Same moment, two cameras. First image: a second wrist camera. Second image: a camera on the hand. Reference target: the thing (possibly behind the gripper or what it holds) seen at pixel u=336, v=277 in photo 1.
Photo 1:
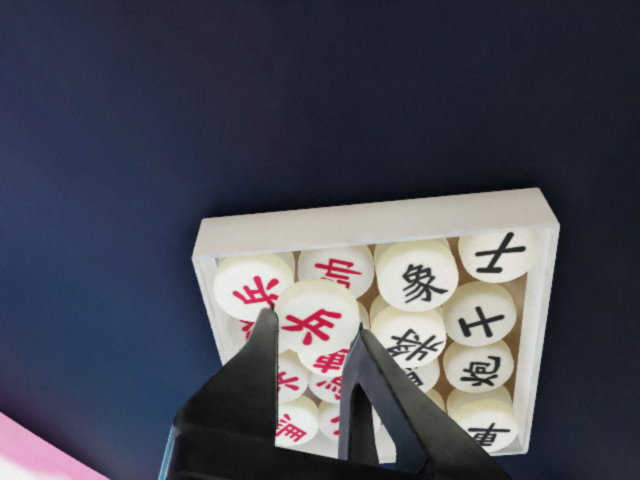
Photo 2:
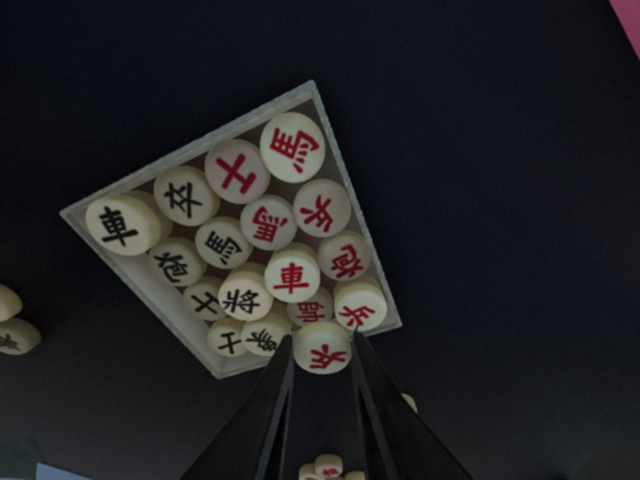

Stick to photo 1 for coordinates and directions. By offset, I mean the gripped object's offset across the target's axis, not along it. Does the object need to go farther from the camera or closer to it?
Farther from the camera, by 2.5 mm.
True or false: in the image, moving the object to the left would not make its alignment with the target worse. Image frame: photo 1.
False
